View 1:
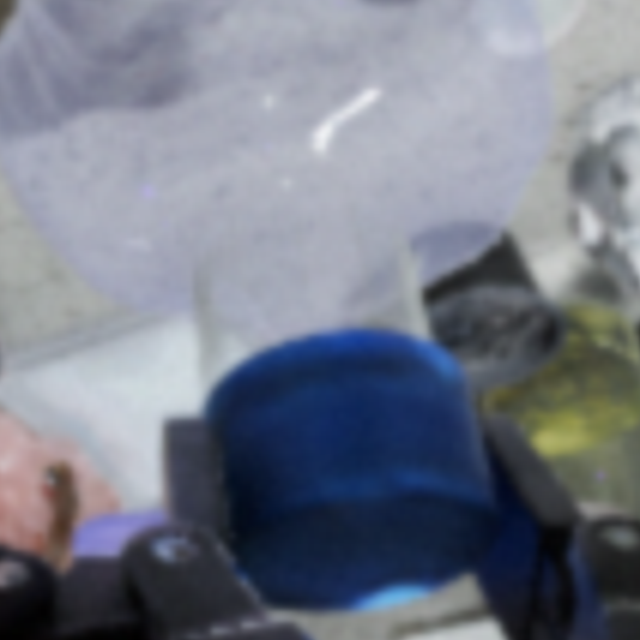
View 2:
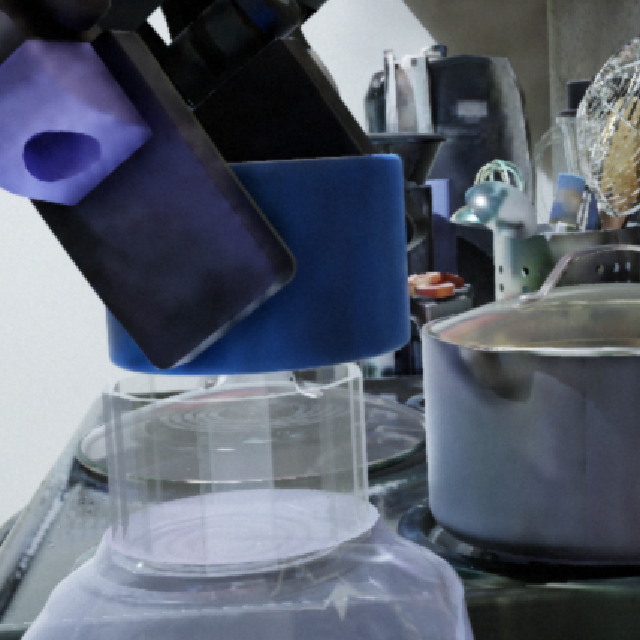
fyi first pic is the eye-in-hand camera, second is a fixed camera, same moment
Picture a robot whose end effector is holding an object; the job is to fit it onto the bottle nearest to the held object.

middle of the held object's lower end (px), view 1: (334, 404)
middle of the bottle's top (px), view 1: (317, 378)
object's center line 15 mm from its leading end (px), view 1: (347, 490)
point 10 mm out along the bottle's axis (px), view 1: (324, 434)
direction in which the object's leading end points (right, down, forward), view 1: [-0.02, -0.78, 0.62]
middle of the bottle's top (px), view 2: (233, 378)
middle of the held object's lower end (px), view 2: (261, 354)
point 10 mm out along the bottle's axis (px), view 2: (228, 306)
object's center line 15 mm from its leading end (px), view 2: (254, 246)
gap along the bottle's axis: 3 mm
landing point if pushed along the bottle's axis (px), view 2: (262, 374)
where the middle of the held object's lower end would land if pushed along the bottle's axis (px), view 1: (332, 388)

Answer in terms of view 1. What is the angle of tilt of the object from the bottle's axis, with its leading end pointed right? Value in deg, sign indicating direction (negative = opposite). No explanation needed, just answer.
-1

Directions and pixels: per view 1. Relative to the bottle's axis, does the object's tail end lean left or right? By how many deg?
1° right

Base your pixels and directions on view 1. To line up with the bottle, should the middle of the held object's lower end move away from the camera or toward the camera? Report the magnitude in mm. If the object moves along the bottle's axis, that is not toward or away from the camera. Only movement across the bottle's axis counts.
4 mm toward

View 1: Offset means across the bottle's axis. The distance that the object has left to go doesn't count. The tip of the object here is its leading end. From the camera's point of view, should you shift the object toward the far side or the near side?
The near side

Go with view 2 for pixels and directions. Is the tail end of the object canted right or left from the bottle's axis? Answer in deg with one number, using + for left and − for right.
0
